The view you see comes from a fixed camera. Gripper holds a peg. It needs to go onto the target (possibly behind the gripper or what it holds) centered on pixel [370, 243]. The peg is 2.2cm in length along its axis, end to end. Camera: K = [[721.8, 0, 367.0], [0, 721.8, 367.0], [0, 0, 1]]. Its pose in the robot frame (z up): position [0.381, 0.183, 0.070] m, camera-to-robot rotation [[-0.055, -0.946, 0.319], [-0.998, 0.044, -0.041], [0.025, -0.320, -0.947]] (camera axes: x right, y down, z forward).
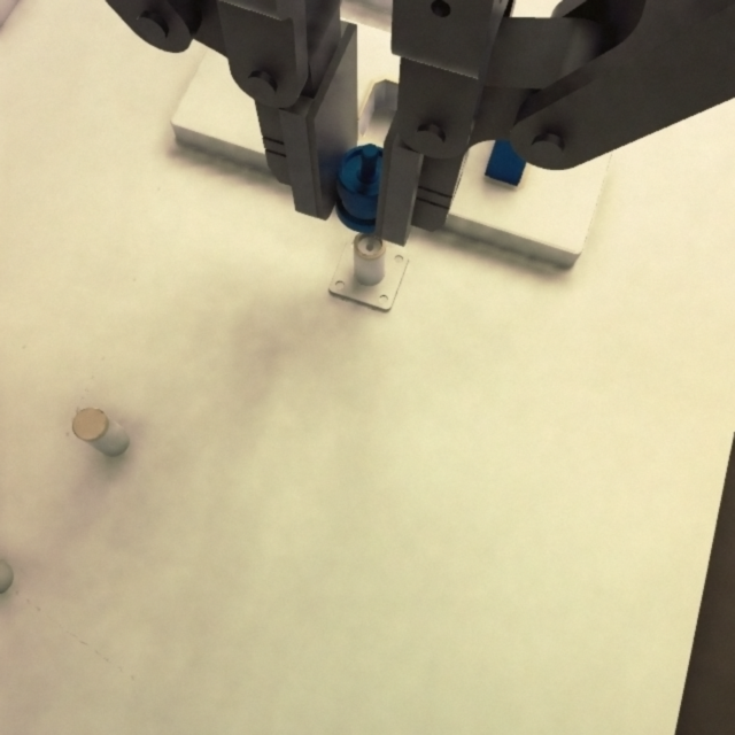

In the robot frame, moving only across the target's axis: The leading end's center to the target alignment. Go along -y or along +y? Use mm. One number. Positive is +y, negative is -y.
-1.2

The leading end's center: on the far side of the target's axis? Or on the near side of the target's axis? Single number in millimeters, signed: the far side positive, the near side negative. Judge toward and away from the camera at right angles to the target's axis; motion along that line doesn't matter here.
3.9

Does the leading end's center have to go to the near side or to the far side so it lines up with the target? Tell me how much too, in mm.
near side, 3.9 mm

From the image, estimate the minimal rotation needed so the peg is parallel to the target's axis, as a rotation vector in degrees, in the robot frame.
[-1, -1, 0]

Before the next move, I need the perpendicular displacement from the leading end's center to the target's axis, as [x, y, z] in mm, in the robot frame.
[-4.1, -1.2, 0.0]

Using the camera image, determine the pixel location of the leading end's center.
[365, 208]

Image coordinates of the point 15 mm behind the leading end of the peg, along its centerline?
[367, 170]

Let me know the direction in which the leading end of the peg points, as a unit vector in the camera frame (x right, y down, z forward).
[-0.04, 0.34, 0.94]

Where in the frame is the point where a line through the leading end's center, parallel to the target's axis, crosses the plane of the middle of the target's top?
[364, 228]
